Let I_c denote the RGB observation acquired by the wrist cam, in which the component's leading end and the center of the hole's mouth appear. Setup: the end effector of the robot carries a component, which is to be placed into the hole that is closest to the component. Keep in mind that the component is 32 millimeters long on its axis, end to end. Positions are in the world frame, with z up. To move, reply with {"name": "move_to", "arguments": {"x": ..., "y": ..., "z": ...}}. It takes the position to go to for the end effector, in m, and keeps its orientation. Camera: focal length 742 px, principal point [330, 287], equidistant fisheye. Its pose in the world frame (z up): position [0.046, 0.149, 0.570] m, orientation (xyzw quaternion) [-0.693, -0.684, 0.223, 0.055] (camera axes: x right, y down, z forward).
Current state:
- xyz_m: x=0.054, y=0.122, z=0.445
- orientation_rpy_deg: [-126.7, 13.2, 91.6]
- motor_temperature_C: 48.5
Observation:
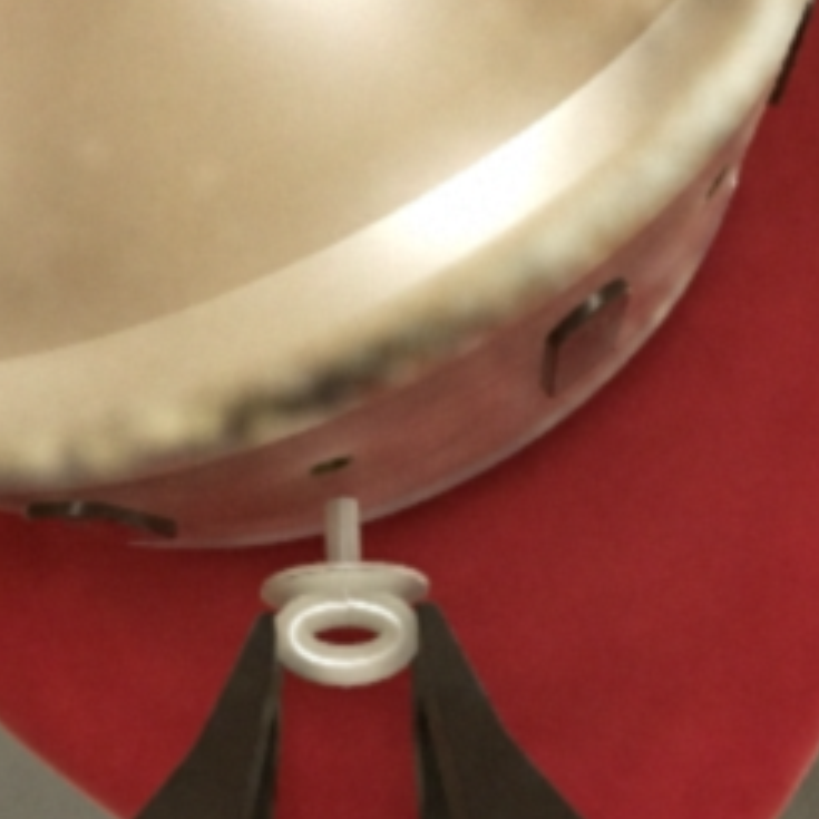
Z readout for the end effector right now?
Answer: 0.445 m
